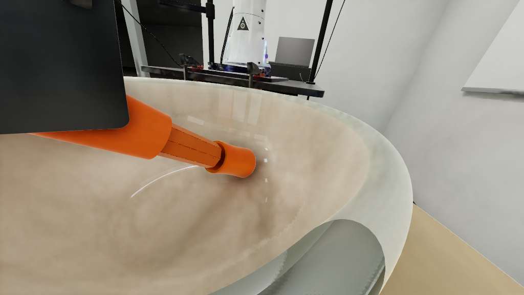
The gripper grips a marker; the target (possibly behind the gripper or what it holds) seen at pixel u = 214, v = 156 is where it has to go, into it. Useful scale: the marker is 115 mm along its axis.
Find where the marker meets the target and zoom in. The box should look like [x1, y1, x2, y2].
[120, 90, 260, 230]
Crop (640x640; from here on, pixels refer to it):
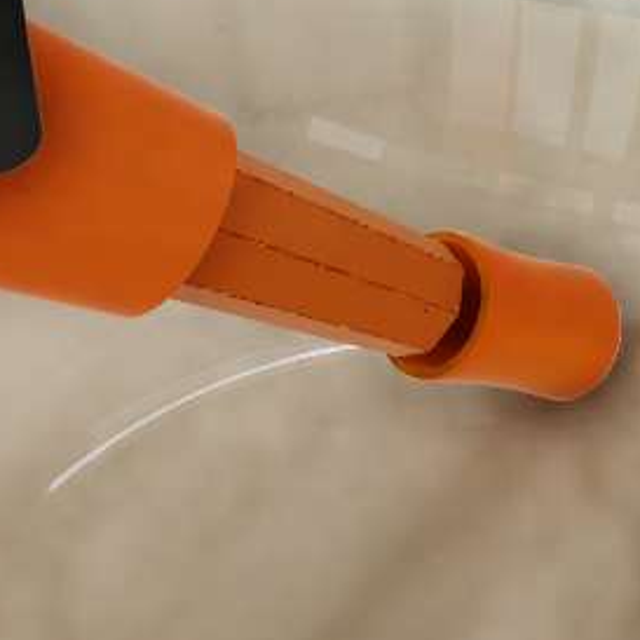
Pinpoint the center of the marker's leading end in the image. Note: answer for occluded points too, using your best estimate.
(419, 299)
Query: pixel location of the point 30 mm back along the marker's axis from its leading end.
(124, 195)
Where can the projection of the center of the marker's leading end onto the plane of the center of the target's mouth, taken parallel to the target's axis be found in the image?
(431, 301)
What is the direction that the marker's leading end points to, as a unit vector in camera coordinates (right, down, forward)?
[0.48, 0.31, 0.82]
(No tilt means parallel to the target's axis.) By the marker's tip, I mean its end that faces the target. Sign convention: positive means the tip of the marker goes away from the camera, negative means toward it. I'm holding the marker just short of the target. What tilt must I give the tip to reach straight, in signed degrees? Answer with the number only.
2.4
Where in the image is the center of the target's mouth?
(431, 303)
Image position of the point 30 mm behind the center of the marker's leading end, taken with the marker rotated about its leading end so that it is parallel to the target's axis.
(118, 234)
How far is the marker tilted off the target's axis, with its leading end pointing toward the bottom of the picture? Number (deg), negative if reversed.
5.9
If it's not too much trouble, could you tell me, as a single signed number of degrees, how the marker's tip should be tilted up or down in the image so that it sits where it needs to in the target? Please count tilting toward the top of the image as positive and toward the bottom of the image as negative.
+5.9°
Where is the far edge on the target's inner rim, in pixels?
(387, 294)
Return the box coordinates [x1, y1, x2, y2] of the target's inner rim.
[385, 241, 481, 368]
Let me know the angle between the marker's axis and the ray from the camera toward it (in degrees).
50.2 deg
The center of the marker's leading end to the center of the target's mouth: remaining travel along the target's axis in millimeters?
1.8 mm
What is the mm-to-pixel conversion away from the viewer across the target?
6.3
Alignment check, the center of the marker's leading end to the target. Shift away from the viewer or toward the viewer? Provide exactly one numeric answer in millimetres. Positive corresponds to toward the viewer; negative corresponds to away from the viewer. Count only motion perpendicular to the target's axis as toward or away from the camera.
0.0
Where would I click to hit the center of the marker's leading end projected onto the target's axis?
(419, 301)
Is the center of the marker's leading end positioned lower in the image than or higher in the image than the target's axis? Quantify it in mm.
higher, 0.2 mm
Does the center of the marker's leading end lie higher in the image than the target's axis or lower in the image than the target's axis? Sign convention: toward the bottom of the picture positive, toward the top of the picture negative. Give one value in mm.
-0.2
